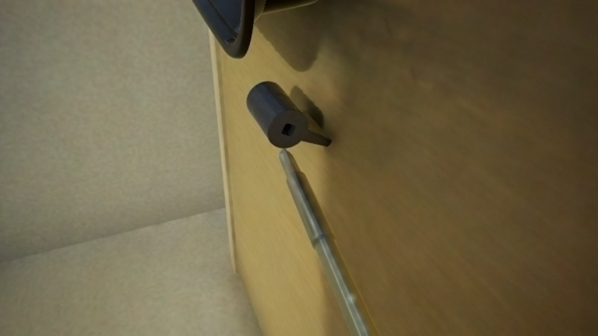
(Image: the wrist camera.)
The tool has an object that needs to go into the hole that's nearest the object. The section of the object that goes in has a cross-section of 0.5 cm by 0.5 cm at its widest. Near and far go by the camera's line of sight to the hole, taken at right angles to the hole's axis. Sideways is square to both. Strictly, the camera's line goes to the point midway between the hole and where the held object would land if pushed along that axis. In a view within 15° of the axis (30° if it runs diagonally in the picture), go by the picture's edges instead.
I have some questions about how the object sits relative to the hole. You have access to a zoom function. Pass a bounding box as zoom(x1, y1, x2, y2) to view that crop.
zoom(230, 100, 350, 220)
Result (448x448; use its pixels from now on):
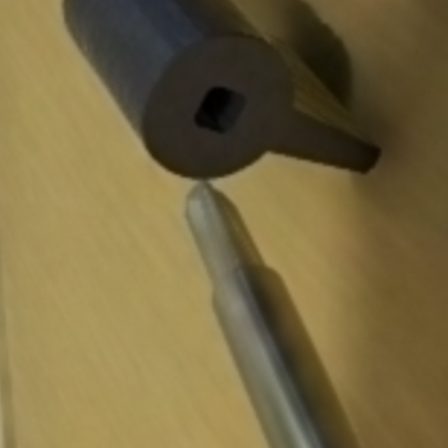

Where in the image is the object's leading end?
[199, 185]

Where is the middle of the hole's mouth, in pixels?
[220, 109]

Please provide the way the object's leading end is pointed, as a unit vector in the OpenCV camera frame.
[-0.26, -0.54, 0.80]

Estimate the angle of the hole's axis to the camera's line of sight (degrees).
38°

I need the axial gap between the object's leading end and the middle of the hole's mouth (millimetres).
15.0 mm

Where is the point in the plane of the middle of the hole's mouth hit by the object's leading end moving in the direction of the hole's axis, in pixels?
[153, 120]

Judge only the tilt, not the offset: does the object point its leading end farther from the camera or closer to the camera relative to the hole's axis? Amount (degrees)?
Farther, 6°

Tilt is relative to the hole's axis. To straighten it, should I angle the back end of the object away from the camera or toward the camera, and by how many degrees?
Away from the camera, 6 degrees

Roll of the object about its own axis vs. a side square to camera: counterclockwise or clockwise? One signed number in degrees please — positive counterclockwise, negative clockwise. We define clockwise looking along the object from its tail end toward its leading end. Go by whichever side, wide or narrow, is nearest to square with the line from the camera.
+25

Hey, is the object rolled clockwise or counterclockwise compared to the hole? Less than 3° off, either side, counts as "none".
Clockwise

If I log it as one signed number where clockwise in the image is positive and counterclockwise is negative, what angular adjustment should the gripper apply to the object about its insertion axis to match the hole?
-14°

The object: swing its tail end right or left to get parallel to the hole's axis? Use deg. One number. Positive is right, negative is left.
+6

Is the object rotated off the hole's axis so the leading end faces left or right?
Right

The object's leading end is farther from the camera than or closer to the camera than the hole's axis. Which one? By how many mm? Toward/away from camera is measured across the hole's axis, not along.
Closer, 4.7 mm

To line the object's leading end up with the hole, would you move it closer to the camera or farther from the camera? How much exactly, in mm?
Farther, 4.7 mm

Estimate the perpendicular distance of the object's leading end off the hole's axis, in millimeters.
8.6 mm
